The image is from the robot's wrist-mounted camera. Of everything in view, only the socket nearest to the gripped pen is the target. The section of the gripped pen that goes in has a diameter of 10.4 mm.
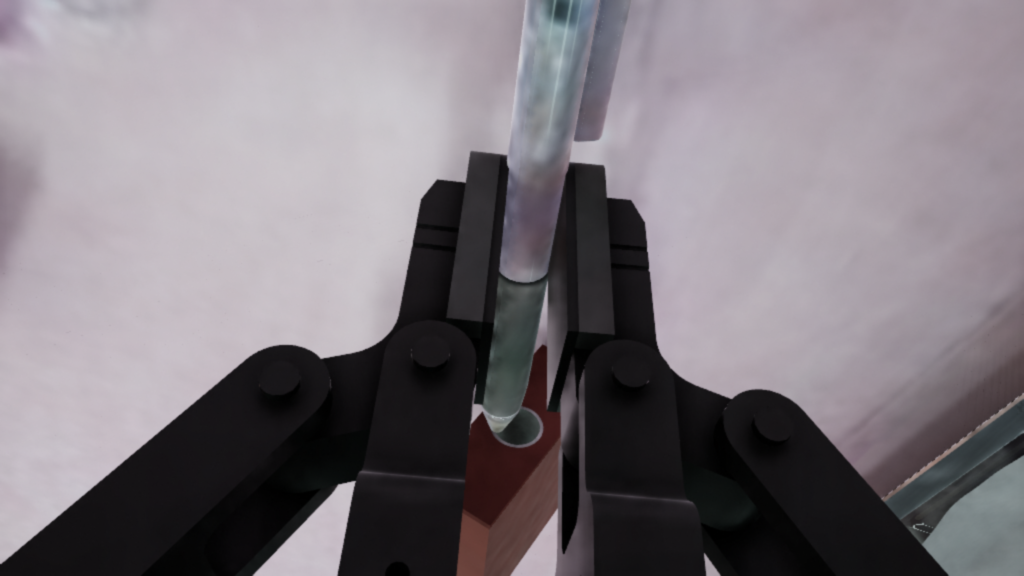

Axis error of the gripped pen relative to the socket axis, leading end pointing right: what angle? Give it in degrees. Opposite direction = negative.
-1
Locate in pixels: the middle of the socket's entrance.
(516,426)
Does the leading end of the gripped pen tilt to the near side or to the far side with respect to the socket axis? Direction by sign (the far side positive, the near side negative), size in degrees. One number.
4
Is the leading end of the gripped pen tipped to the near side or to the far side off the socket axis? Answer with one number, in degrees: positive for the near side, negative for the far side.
-4
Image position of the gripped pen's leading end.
(496,427)
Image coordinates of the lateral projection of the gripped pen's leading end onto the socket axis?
(518,416)
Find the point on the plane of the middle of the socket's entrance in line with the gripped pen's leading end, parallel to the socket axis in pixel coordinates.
(495,436)
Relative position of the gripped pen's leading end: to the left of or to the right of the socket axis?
Left
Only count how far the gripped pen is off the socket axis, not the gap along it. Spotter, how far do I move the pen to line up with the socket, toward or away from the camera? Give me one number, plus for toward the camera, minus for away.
-4.1 mm
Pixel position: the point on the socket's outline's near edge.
(514,444)
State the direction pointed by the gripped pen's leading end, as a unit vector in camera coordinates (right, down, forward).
[-0.10, 0.69, 0.72]
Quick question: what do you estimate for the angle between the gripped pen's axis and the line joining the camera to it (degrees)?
34 degrees
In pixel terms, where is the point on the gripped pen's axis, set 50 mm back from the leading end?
(519,276)
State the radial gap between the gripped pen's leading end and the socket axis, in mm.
6.1 mm
